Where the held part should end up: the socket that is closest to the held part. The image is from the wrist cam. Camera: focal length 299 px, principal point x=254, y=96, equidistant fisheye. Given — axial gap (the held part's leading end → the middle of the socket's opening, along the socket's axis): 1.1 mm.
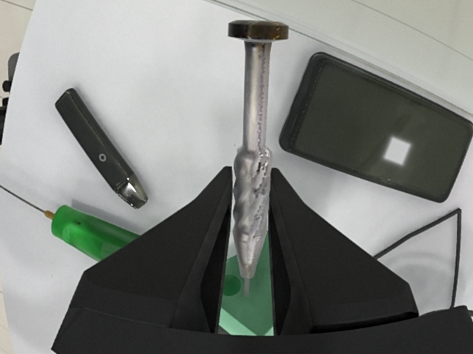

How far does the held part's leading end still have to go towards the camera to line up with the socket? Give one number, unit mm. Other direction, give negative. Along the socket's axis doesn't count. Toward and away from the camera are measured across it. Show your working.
Leading end at x=246, y=295, socket at x=228, y=285
Gap along the axis ≈ 1.1 mm
Pushed straight in, it lands at x=246, y=296
Its miss has a component of 11.6 px nearer to the camera
Scale that way ≈ 1.71 px/mm
Offset = 11.6 / 1.71 = 6.8 mm
So: -6.8

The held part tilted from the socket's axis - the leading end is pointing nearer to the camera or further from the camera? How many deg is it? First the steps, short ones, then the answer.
If it were straight, the held part would be seen about 20° from end-on
It's seen about 36° from end-on
Its tail end leans 36 - 20 = 16° further from the camera, so its leading end points nearer to the camera
So: 16 deg nearer

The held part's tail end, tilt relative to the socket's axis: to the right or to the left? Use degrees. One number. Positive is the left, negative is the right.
-2

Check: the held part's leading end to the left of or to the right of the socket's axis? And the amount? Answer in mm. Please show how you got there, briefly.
Leading end at x=246, y=295, socket at x=228, y=285
Gap along the axis ≈ 1.1 mm
Pushed straight in, it lands at x=246, y=296
Its miss has a component of 17.0 px to the right
Scale that way ≈ 1.97 px/mm
Offset = 17.0 / 1.97 = 8.6 mm
So: 8.6 mm right

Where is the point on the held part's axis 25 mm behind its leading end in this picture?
x=247, y=264

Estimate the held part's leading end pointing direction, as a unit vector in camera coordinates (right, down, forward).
[-0.04, 0.96, 0.28]

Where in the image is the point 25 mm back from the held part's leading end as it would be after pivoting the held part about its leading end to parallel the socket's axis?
x=246, y=276
